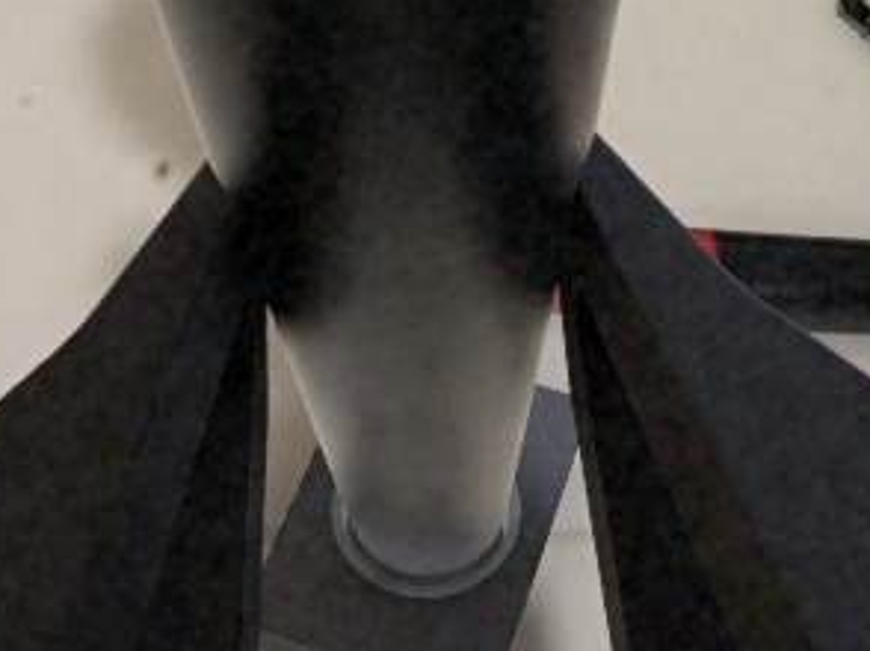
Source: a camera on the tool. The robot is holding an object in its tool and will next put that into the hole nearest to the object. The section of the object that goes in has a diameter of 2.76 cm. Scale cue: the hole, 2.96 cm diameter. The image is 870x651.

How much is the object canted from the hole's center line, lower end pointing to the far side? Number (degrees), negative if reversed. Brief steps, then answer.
Lower end at [427, 500]
50 mm back along its center line: [422, 428]
If it were straight, that would be at [433, 405]
The difference has a component of 23.6 px to the near side
At about 6.61 px/mm, that's 23.6 / 6.61 = 3.6 mm
Its rear end leans asin(3.6 / 50) = 4° that way, so its lower end points to the far side
Final answer: 4
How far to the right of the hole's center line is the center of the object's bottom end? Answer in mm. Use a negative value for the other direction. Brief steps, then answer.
Lower end at [427, 500], hole at [425, 508]
Gap along the axis ≈ 4.4 mm
Pushed straight in, it lands at [427, 507]
Its miss has a component of 1.1 px right
Scale that way ≈ 5.66 px/mm
Offset = 1.1 / 5.66 = 0.2 mm
Final answer: 0.2
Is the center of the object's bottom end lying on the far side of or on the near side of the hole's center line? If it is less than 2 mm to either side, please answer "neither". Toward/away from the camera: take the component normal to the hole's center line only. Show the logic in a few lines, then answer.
Lower end at [427, 500], hole at [425, 508]
Gap along the axis ≈ 4.4 mm
Pushed straight in, it lands at [427, 507]
Its miss has a component of 1.6 px to the far side
Scale that way ≈ 5.2 px/mm
Offset = 1.6 / 5.2 = 0.3 mm
Final answer: neither
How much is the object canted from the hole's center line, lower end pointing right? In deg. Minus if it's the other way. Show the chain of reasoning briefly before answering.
Lower end at [427, 500]
50 mm back along its center line: [422, 428]
If it were straight, that would be at [433, 405]
The difference has a component of 9.8 px left
At about 7.27 px/mm, that's 9.8 / 7.27 = 1.3 mm
Its rear end leans asin(1.3 / 50) = 1° that way, so its lower end points right
Final answer: 1
